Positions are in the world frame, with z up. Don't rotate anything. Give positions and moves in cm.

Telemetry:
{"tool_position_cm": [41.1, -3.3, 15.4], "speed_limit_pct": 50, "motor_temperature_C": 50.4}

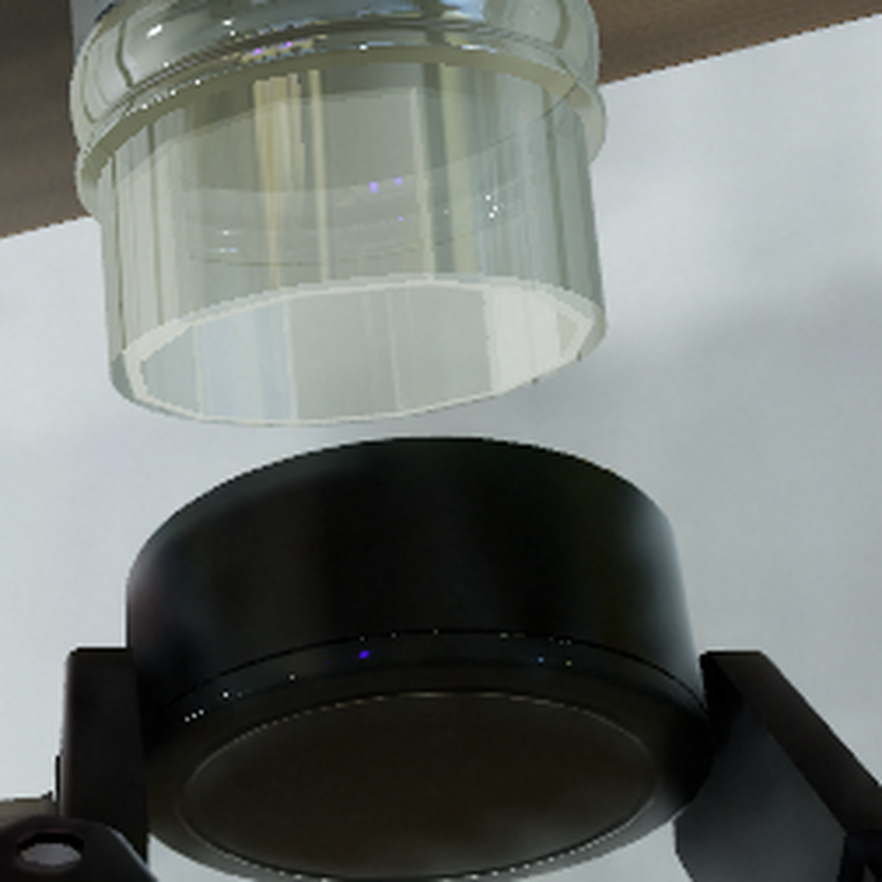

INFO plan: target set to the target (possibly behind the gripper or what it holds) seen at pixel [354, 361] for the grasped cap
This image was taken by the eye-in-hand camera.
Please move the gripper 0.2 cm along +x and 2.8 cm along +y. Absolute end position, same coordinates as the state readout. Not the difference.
[41.3, -0.5, 15.4]
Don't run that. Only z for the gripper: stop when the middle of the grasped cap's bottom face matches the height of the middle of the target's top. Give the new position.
[41.1, -3.3, 12.9]
